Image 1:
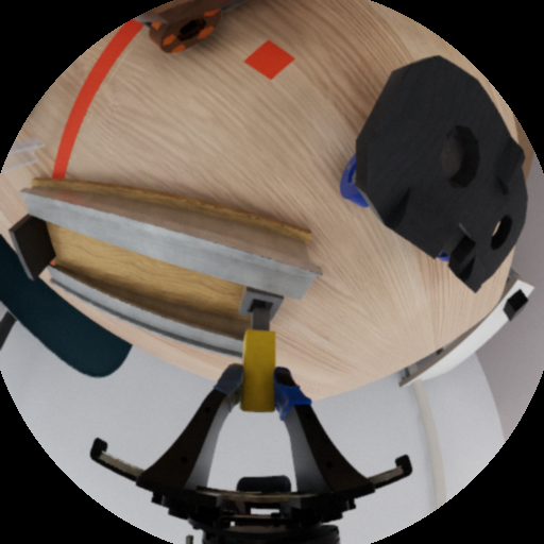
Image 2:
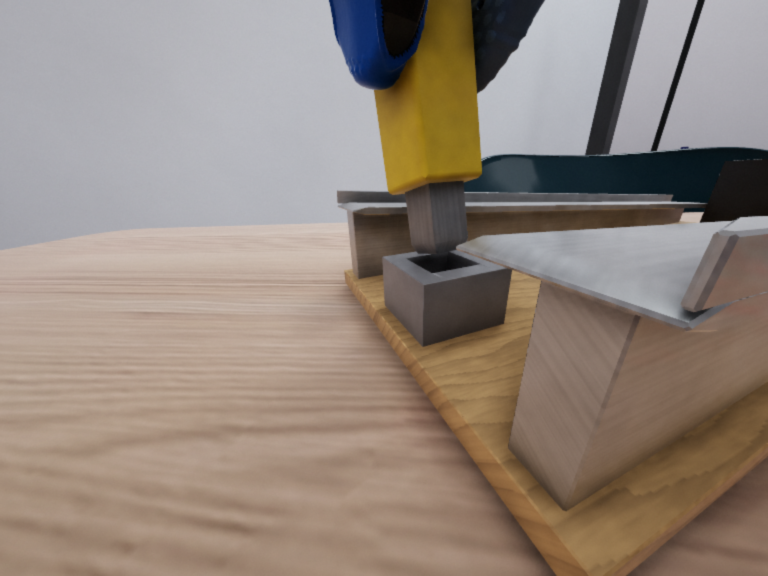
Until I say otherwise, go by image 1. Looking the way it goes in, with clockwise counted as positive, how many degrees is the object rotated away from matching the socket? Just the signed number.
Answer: -7
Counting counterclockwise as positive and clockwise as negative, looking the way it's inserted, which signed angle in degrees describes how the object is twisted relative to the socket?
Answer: 7°
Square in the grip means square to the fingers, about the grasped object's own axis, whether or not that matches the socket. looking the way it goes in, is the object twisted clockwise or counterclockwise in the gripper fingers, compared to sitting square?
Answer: clockwise
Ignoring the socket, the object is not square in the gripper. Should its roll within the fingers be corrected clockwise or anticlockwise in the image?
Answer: Anticlockwise
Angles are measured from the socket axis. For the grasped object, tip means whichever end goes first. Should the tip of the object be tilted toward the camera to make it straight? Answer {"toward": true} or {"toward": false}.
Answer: {"toward": false}
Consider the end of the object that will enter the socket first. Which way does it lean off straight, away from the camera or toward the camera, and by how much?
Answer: Toward the camera, 12°
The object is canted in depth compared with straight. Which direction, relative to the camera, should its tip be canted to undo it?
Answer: Away from the camera
